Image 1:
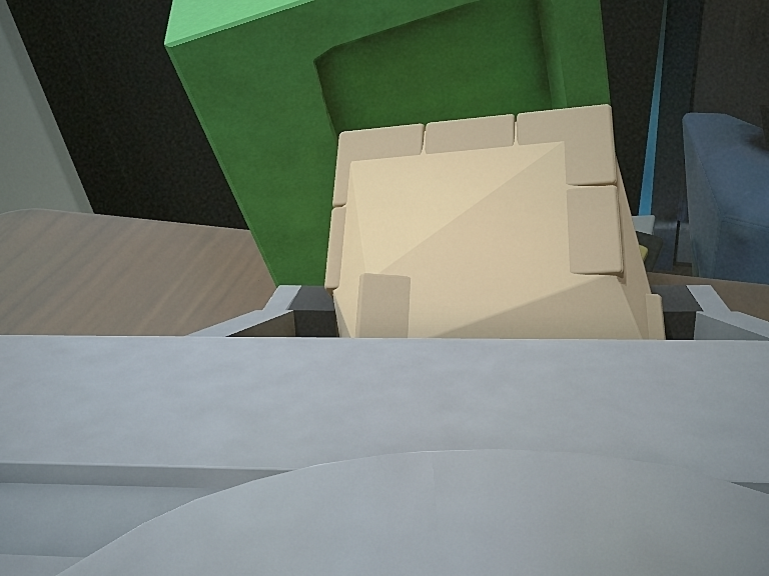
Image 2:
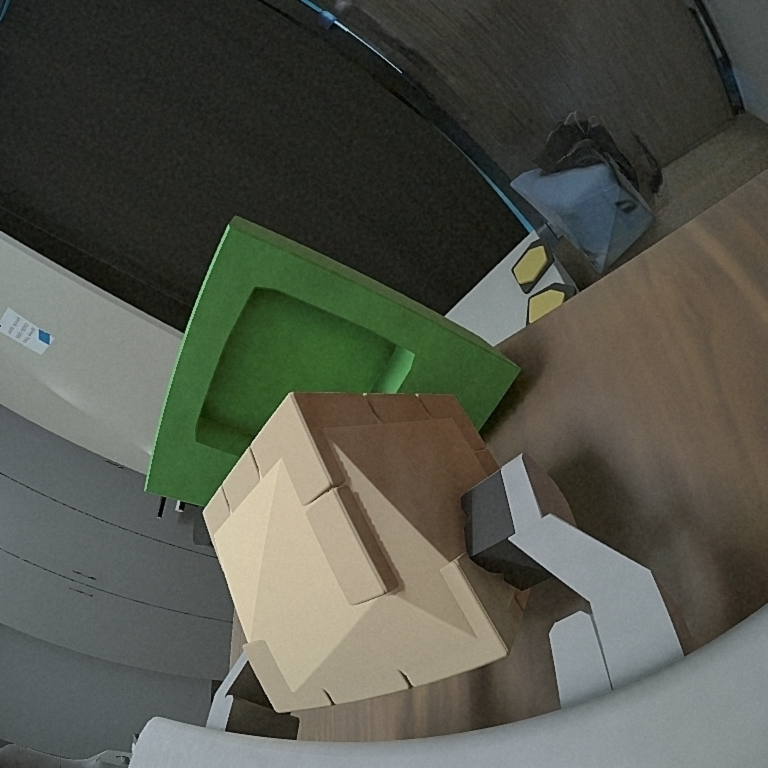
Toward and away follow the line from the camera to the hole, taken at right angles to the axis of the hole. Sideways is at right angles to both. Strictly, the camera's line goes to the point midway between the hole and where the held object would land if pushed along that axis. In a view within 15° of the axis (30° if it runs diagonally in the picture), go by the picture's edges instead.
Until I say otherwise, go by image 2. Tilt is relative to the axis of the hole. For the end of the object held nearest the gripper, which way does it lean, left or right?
right
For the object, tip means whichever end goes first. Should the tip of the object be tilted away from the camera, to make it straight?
Yes
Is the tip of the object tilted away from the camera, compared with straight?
No
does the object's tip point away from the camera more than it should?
no
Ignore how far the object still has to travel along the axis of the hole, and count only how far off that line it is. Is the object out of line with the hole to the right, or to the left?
right
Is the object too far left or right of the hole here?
right
